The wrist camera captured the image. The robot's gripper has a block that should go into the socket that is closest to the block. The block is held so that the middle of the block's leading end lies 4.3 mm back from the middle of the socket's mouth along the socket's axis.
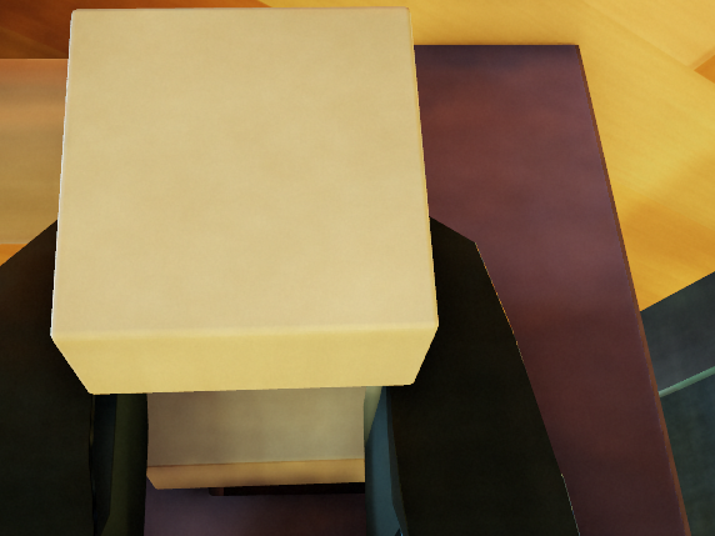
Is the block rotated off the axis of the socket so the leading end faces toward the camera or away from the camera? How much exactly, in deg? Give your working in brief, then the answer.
If it were straight, the block would be seen about 27° from end-on
It's seen about 16° from end-on
Its tail end leans 27 - 16 = 11° toward the camera, so its leading end points away from the camera
Answer: Away, 11°
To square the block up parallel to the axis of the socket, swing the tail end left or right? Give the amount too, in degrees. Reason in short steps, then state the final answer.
Leading end at [261, 380]
50 mm back along its center line: [249, 220]
If it were straight, that would be at [241, 136]
The difference has a component of 7.0 px right
At about 11.04 px/mm, that's 7.0 / 11.04 = 0.6 mm
Its tail end leans asin(0.6 / 50) = 1° that way, so its leading end points left
Answer: Left, 1°
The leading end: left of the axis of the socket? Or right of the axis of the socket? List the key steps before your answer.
Leading end at [261, 380], socket at [316, 392]
Gap along the axis ≈ 4.3 mm
Pushed straight in, it lands at [262, 393]
Its miss has a component of 53.6 px left
Scale that way ≈ 7.08 px/mm
Offset = 53.6 / 7.08 = 7.6 mm
Answer: Left
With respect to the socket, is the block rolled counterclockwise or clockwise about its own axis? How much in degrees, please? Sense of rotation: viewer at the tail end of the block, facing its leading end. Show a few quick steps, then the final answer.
Across its leading end, its midline runs from [157, 383] to [364, 377]
Matched to the socket, that would run from [157, 380] to [364, 379]
So it's rolled about 1° counterclockwise
Answer: Counterclockwise, 1°
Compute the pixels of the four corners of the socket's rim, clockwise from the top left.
[216, 302], [411, 300], [427, 492], [208, 496]
